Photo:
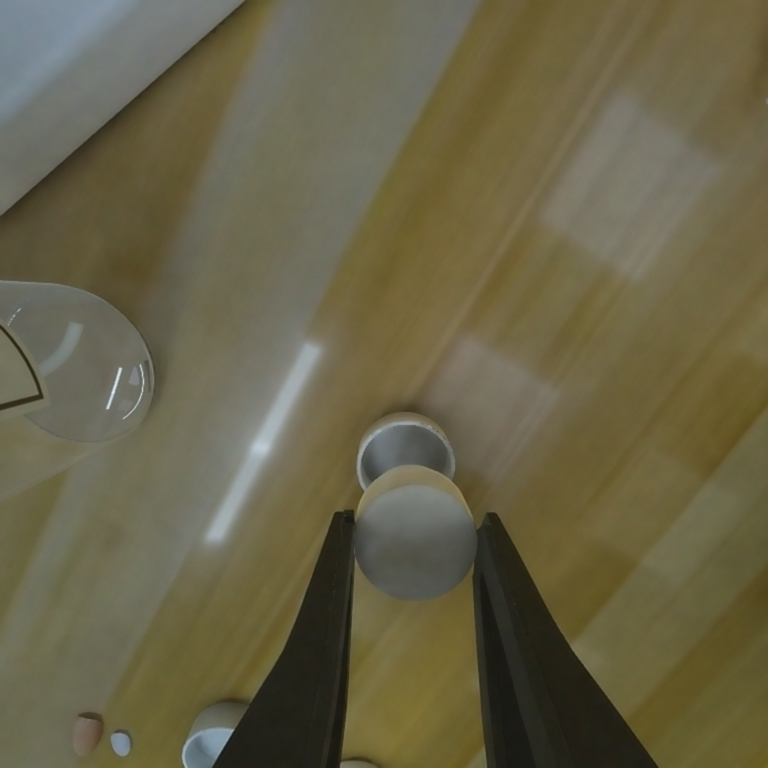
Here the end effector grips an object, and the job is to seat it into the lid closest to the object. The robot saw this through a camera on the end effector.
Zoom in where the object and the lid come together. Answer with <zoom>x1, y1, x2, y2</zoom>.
<zoom>270, 390, 490, 610</zoom>
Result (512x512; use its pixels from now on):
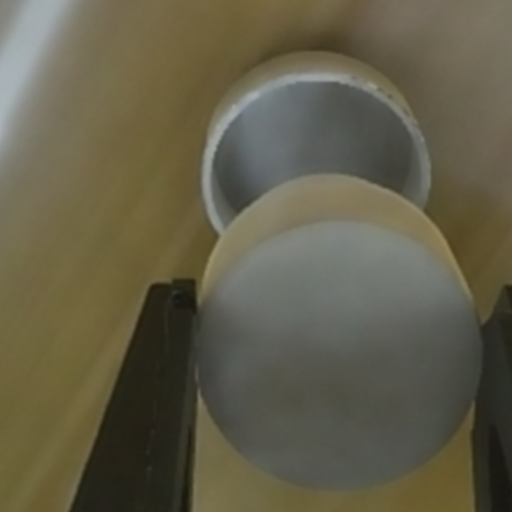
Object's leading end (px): (327, 273)
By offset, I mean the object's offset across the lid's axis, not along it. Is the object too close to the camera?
No.
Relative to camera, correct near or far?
Near
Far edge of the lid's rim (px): (328, 275)
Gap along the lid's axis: 8.7 mm
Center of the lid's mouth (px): (316, 180)
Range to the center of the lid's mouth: 14.3 cm
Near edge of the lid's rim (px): (302, 81)
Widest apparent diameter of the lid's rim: 211 px
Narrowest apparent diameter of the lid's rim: 194 px
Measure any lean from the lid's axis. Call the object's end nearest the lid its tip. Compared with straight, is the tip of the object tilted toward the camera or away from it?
The tip is tilted 7° away from the camera.
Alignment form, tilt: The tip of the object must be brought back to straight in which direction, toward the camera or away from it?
The tip must be brought back 7° toward the camera.
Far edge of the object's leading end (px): (340, 369)
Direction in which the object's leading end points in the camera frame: [0.01, -0.12, 0.99]
